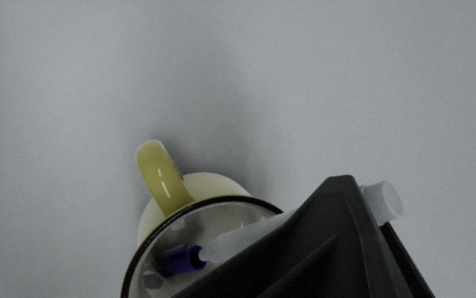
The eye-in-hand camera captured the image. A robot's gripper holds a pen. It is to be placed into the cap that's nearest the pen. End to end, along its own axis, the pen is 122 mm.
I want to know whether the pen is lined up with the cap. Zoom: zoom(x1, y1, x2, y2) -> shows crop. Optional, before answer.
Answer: zoom(150, 198, 250, 298)
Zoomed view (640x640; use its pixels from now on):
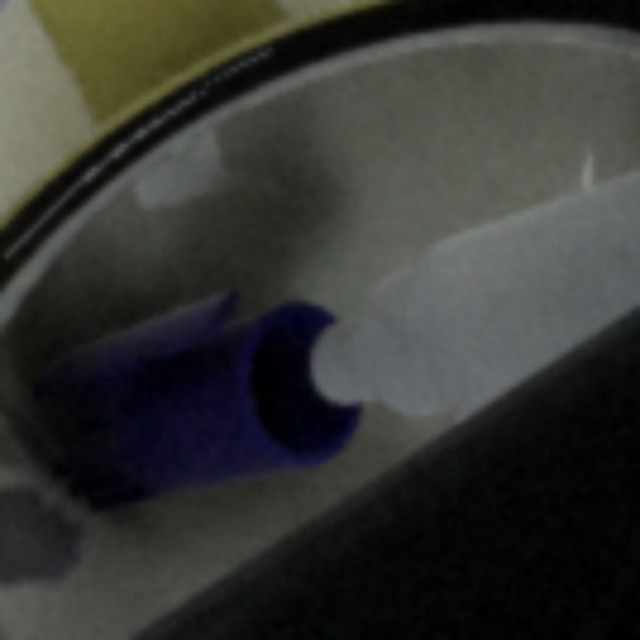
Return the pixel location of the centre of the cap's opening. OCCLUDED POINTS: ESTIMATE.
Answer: x=304, y=382
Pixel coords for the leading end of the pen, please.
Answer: x=301, y=376
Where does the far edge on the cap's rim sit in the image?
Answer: x=355, y=368
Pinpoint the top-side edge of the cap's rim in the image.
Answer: x=291, y=314
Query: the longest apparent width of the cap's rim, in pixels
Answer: 139 px
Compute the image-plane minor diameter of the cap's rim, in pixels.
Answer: 106 px
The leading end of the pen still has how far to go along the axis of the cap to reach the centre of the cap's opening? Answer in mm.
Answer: 5.5 mm
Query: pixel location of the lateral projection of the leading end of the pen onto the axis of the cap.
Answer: x=337, y=373
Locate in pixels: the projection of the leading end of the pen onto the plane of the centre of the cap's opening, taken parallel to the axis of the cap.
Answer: x=268, y=385
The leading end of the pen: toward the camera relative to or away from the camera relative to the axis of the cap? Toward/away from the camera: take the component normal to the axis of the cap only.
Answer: toward
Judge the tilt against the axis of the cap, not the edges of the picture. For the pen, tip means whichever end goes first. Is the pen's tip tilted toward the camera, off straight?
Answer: No.
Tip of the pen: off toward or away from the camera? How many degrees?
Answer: Away, 5°
